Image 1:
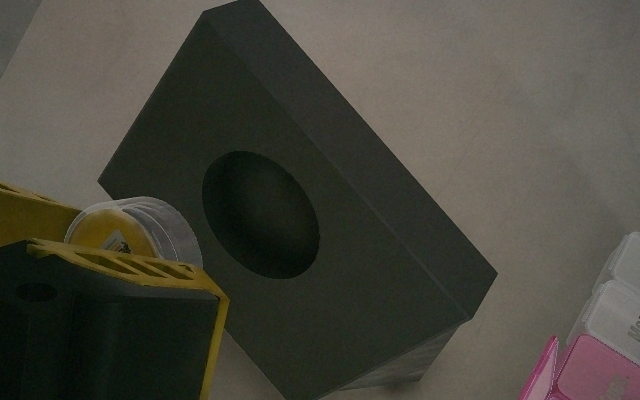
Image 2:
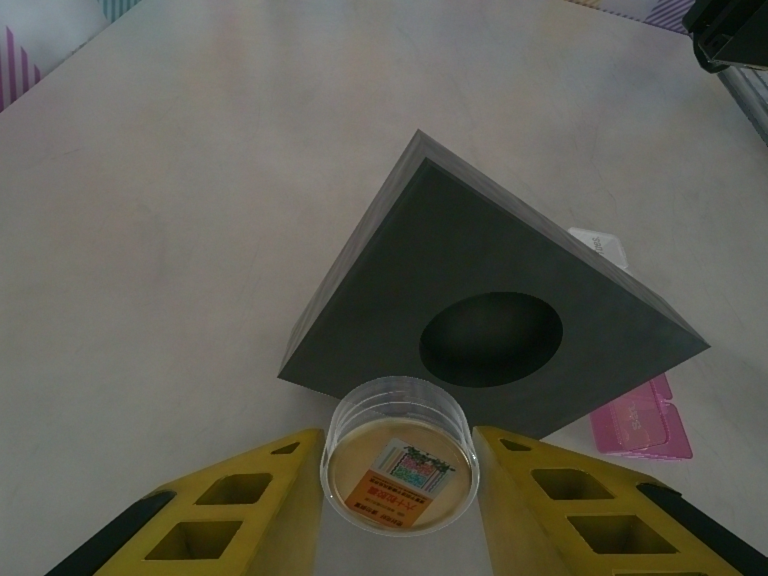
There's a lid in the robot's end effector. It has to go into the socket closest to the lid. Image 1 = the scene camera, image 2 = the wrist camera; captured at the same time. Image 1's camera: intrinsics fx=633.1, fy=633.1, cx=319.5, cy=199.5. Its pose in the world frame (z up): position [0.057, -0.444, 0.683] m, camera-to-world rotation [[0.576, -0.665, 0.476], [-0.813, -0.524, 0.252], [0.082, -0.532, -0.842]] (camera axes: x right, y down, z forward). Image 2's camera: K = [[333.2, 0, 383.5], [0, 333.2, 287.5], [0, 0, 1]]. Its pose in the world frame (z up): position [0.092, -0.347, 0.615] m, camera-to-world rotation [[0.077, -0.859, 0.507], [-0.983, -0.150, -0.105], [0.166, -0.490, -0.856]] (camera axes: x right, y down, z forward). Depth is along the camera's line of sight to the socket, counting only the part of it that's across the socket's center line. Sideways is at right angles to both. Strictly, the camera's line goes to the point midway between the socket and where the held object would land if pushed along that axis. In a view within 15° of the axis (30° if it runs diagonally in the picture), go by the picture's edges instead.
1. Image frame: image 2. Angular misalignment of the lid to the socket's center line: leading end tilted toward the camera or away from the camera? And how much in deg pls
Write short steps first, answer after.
If it were straight, the lid would be seen about 62° from end-on
It's seen about 42° from end-on
Its tail end leans 62 - 42 = 20° toward the camera, so its leading end points away from the camera
=> away, 20 degrees

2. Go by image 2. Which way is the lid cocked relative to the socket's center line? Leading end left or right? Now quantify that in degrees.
left, 2 degrees

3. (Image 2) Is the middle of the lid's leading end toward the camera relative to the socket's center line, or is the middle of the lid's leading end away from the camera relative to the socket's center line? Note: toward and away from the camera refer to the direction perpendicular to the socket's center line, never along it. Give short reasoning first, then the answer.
Image 2: leading end at [398, 435], socket at [488, 345]
Image 1: leading end at [149, 263], socket at [258, 217]
Let g be the gap along the axis, d the offset away from image 2's camera, and s the offset to the right in image 2
s ≈ -28.7 mm
In image 2 it looks 18.0 mm out along the axis: 0.77 g + 0.63 d + 0.12 s = 18.0
In image 1 it looks -8.8 mm across the axis (down is positive): 0.74 d + 0.68 s = -8.8
Solving: g = 16.0 mm, d = 14.5 mm
=> away

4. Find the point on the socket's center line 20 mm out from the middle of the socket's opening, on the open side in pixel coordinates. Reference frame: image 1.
[212, 252]

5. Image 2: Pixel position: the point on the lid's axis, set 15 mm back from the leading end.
[399, 480]

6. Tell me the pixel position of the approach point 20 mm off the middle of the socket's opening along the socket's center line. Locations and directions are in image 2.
[508, 410]

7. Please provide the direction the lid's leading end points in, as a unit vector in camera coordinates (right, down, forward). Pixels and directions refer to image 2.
[0.04, -0.31, 0.95]

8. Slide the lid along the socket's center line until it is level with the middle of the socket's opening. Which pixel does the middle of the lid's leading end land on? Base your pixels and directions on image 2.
[397, 386]

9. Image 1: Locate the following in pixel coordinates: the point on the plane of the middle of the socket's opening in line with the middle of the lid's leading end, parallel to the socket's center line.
[185, 237]

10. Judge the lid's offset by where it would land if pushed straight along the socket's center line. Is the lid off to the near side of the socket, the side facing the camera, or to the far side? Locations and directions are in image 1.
far

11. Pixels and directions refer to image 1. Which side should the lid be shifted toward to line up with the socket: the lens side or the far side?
the lens side
